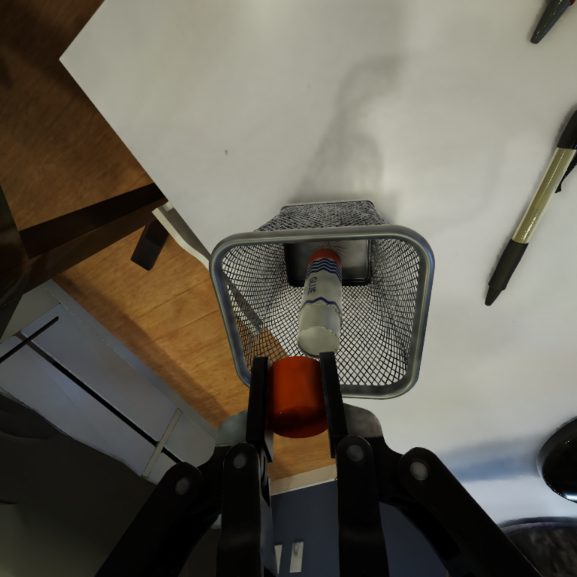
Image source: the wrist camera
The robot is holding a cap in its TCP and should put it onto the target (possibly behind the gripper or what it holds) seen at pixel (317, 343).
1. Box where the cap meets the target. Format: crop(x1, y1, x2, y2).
crop(210, 300, 380, 470)
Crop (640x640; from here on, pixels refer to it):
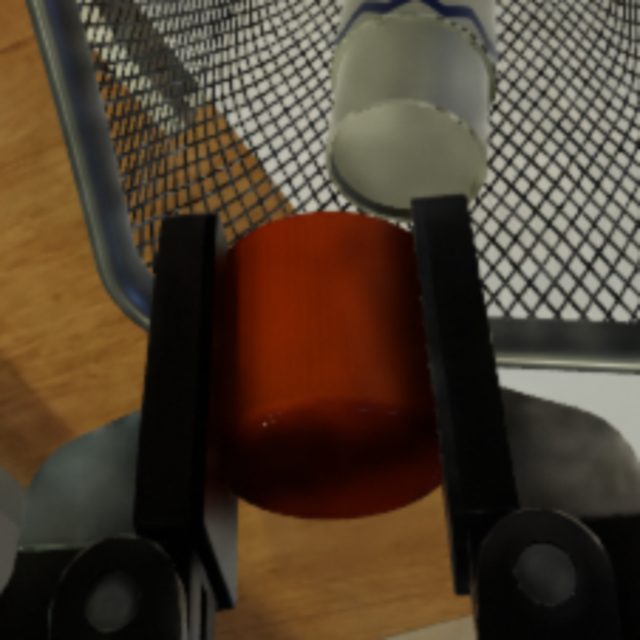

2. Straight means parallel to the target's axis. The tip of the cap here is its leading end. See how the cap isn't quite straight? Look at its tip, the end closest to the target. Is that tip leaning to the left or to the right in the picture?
Left

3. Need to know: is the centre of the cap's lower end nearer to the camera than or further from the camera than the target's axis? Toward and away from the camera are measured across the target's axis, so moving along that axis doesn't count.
nearer

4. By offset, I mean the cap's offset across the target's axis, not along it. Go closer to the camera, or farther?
Farther.

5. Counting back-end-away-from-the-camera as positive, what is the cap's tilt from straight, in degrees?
8 degrees

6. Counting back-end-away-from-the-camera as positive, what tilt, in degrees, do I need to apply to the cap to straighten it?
-8 degrees
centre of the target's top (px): (405, 163)
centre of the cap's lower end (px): (326, 276)
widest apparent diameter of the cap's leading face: 216 px
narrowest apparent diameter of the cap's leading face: 126 px
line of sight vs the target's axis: 42 degrees
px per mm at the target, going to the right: 7.0
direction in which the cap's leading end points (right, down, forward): [-0.02, -0.64, 0.77]
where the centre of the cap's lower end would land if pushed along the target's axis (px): (347, 148)
